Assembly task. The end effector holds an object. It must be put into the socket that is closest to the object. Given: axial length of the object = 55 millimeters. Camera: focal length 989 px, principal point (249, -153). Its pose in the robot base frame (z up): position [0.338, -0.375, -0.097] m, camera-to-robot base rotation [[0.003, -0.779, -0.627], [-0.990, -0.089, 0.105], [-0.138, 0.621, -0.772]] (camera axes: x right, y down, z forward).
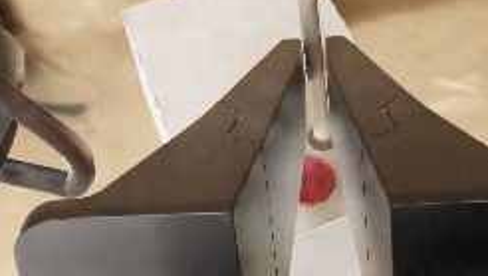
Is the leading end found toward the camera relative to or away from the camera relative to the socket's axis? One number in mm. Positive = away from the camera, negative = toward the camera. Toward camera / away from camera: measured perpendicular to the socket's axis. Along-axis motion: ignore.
-2
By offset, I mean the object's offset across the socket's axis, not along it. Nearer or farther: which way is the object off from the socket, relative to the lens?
Nearer
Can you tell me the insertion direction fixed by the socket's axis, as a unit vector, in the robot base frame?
[-0.99, -0.12, 0.00]
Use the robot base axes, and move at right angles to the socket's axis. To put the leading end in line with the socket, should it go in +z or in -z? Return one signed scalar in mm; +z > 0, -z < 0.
-1
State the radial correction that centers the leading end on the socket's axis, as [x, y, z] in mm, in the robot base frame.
[-0.6, 4.7, -0.7]
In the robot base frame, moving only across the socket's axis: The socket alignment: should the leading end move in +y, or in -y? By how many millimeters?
+y, 5 mm
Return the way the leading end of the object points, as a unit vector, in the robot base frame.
[-0.99, -0.12, 0.01]
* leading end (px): (323, 142)
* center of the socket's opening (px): (307, 180)
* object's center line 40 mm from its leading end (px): (308, 13)
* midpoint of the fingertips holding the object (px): (317, 51)
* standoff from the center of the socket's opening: 16 mm
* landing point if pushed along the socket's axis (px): (328, 184)
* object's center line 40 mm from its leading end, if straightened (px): (308, 15)
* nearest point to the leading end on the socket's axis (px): (301, 138)
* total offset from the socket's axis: 5 mm
